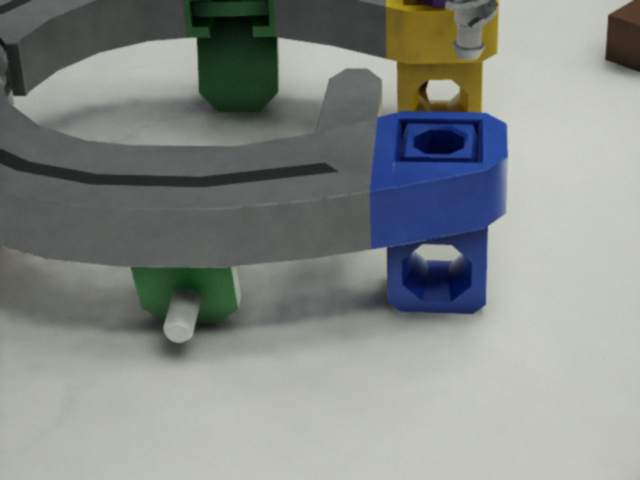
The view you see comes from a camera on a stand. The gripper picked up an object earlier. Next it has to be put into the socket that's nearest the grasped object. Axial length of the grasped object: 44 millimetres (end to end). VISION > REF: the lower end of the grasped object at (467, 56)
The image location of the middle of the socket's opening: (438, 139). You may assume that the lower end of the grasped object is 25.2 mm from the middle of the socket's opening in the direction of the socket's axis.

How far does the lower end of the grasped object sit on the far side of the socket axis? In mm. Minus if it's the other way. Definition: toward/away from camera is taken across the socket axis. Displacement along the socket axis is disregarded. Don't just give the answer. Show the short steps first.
Bottom at (467, 56), socket at (438, 139)
Gap along the axis ≈ 25.2 mm
Pushed straight in, it lands at (466, 154)
Its miss has a component of 14.5 px toward the camera
Scale that way ≈ 2.15 px/mm
Offset = 14.5 / 2.15 = 6.7 mm
Final answer: -6.7
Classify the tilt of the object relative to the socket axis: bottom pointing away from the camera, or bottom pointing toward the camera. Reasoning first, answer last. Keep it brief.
Bottom at (467, 56)
10 mm back along its center line: (470, 14)
If it were straight, that would be at (468, 15)
The difference has a component of 1.2 px away from the camera
At about 1.98 px/mm, that's 1.2 / 1.98 = 0.6 mm
Its upper end leans asin(0.6 / 10) = 3° that way, so its bottom points toward the camera
Final answer: Toward
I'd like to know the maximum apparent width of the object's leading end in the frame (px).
28 px
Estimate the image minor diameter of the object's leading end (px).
11 px
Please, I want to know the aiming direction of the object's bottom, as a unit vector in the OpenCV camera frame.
[-0.02, 0.87, 0.50]
